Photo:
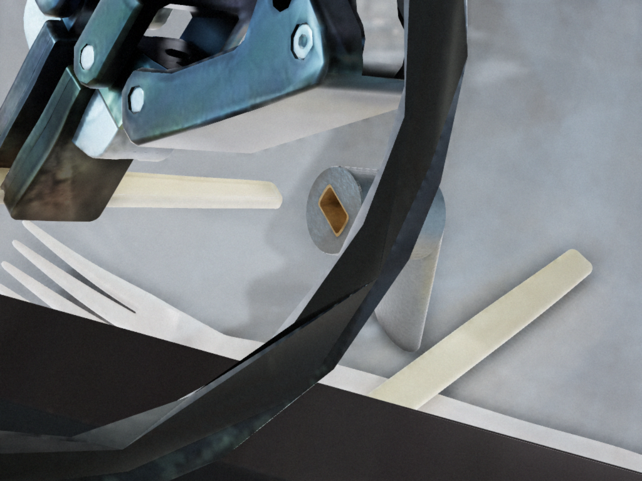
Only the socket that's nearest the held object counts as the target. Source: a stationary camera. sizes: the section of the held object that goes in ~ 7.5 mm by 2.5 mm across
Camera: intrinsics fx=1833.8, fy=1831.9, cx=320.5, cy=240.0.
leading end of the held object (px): (277, 195)
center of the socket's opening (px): (333, 210)
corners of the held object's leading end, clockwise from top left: (273, 181), (286, 202), (281, 209), (268, 188)
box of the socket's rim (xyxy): [318, 185, 348, 235]
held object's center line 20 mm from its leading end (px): (208, 191)
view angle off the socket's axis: 51°
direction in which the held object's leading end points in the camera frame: [0.76, 0.03, 0.65]
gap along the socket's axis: 14.4 mm
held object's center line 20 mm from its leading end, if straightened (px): (206, 189)
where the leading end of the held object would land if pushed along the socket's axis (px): (325, 199)
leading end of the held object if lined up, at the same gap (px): (284, 206)

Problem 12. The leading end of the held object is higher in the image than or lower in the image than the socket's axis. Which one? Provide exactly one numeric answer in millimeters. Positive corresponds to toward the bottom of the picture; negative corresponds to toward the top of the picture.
-2.5

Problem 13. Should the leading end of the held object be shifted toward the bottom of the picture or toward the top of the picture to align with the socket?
down

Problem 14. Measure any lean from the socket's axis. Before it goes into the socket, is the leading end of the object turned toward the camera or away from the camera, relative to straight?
away

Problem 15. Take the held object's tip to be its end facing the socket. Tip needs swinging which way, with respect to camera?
Toward the camera.

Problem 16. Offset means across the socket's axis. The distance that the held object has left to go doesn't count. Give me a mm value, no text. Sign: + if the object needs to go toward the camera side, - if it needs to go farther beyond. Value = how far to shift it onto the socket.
3.2

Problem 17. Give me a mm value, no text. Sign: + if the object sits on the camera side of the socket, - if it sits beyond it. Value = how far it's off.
-3.2

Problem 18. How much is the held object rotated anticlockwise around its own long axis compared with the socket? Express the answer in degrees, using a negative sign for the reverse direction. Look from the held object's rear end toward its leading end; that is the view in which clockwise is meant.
0
